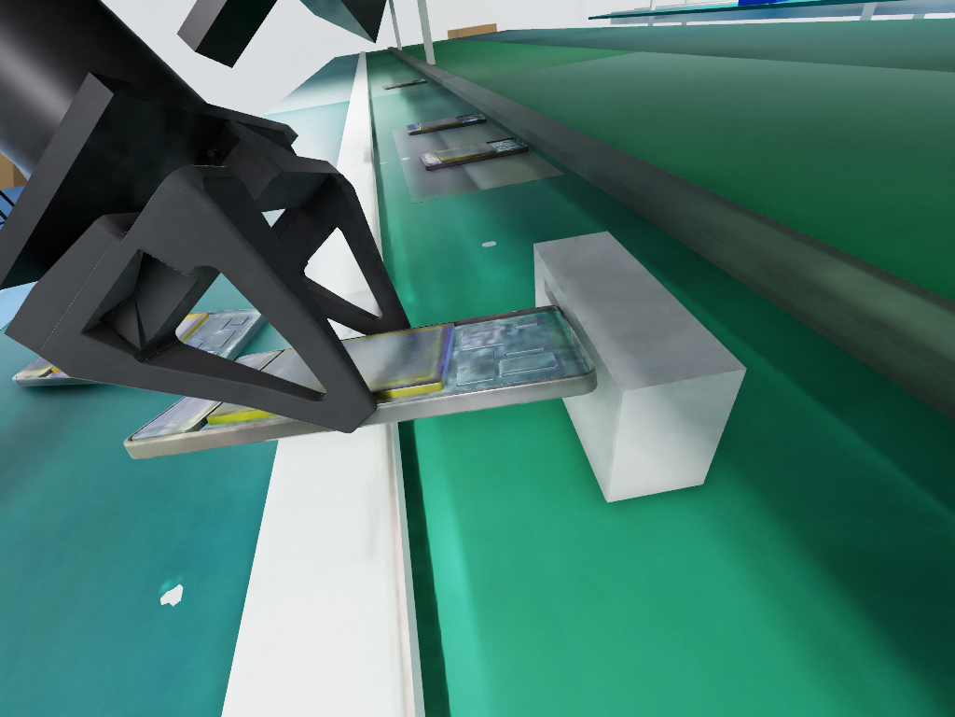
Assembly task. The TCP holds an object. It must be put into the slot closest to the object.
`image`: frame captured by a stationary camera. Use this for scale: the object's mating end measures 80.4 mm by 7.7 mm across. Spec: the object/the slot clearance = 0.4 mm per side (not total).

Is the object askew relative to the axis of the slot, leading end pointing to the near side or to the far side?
Near side
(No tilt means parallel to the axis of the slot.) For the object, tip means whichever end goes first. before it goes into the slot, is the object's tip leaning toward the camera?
yes
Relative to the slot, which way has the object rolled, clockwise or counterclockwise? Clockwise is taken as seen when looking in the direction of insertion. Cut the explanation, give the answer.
Counterclockwise
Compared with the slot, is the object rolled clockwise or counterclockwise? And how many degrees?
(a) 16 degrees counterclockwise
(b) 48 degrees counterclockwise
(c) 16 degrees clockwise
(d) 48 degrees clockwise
a
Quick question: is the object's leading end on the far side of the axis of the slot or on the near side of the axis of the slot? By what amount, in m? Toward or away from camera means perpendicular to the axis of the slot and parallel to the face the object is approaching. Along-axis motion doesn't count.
Near side, 0.0319 m
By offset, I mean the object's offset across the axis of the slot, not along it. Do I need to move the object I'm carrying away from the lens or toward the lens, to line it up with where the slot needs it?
I need to move it away from the lens.
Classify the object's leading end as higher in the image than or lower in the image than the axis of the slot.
Lower
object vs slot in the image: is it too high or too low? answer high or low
low
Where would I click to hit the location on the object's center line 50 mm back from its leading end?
[454, 358]
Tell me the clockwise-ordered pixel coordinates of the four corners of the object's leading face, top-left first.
[559, 304], [599, 370], [600, 391], [560, 319]
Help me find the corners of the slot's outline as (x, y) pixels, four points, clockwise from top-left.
[544, 277], [596, 371], [595, 386], [544, 290]
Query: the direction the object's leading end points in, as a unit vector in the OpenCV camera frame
[0.99, -0.15, -0.08]
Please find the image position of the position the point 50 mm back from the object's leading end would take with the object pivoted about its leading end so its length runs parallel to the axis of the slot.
[454, 361]
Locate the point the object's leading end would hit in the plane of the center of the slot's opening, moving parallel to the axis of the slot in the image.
[588, 337]
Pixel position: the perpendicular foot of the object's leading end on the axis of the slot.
[555, 326]
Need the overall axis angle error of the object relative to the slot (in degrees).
7 degrees
